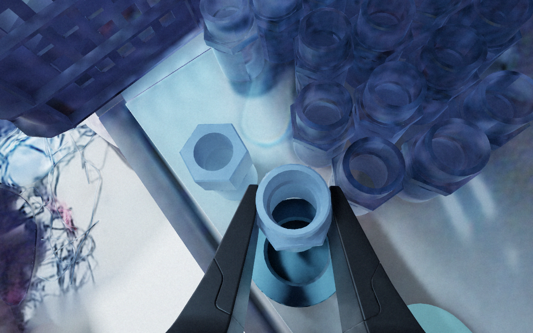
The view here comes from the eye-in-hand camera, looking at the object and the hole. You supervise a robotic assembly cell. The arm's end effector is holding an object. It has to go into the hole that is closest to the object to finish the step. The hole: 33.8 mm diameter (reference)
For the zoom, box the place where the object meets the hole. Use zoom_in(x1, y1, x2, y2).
zoom_in(150, 103, 380, 333)
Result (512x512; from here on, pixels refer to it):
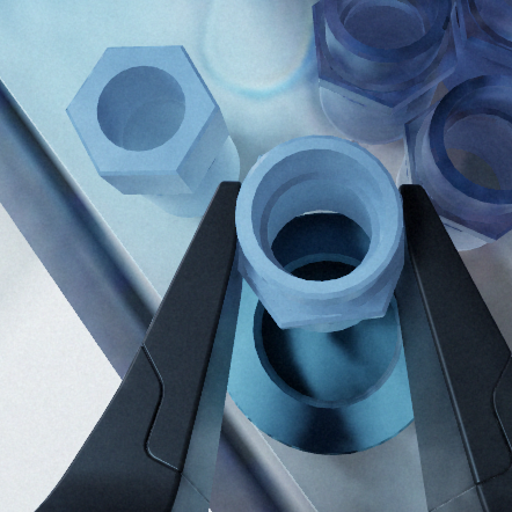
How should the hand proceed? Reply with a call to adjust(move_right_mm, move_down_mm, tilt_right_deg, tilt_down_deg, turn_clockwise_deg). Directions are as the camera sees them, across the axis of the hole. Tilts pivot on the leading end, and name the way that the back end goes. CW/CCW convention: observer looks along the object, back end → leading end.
adjust(0.8, 14.5, -1, 2, 0)
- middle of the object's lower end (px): (322, 262)
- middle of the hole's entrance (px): (327, 328)
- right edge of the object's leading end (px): (390, 262)
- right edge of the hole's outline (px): (403, 328)
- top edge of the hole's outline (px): (325, 252)
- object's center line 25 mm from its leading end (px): (320, 245)
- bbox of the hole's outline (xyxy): [253, 253, 403, 407]
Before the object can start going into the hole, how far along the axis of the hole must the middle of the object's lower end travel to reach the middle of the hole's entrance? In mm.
Hard to tell from nearly end-on: about 0 to 11 mm. A look from the side would help.
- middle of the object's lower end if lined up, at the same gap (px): (327, 328)
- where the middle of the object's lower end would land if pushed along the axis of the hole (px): (322, 263)
